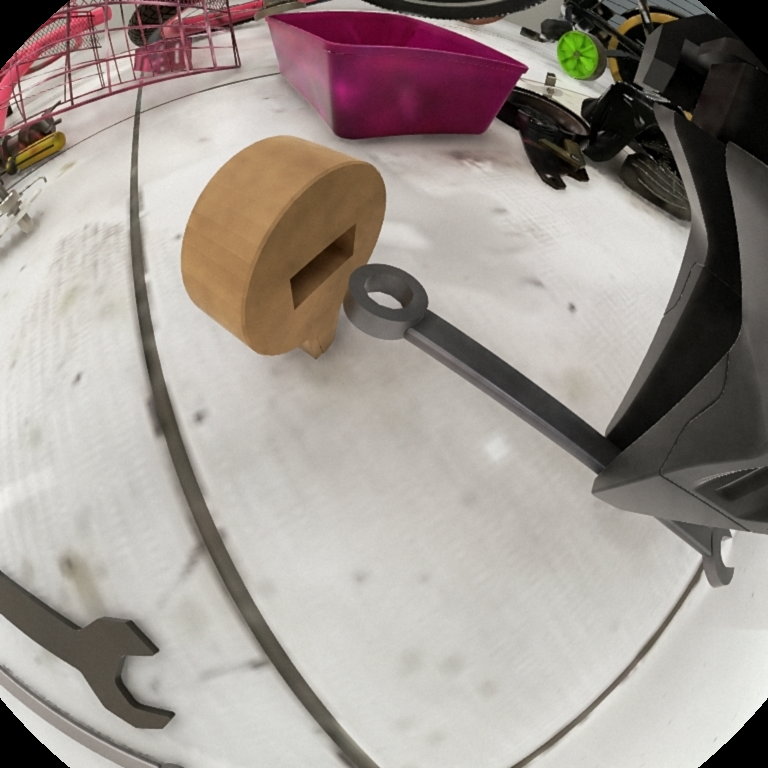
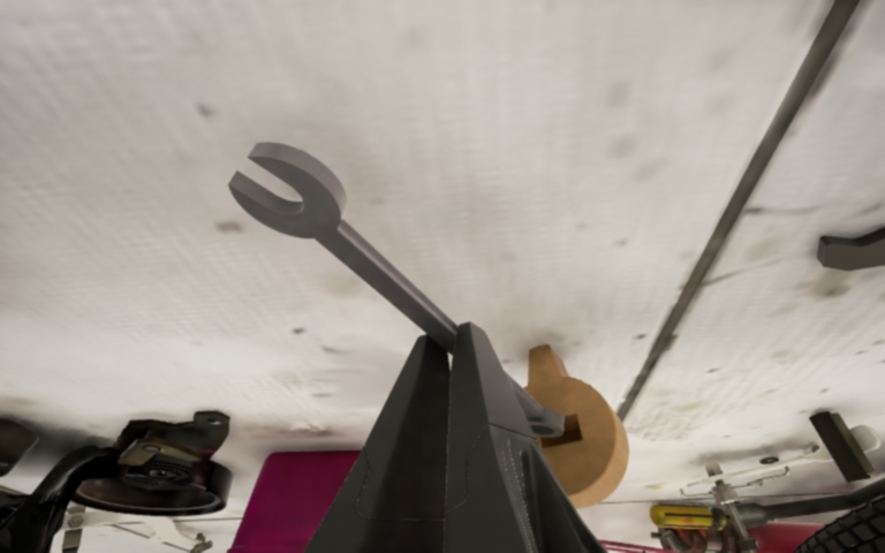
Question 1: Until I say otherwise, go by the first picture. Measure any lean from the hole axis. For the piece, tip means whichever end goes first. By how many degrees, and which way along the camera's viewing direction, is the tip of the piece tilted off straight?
3° toward the camera

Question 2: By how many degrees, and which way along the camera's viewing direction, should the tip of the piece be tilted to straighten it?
3° away from the camera

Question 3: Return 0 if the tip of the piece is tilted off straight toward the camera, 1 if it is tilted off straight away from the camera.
0

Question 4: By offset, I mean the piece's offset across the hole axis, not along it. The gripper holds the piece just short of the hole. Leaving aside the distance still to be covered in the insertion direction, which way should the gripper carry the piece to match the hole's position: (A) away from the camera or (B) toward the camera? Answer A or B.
A
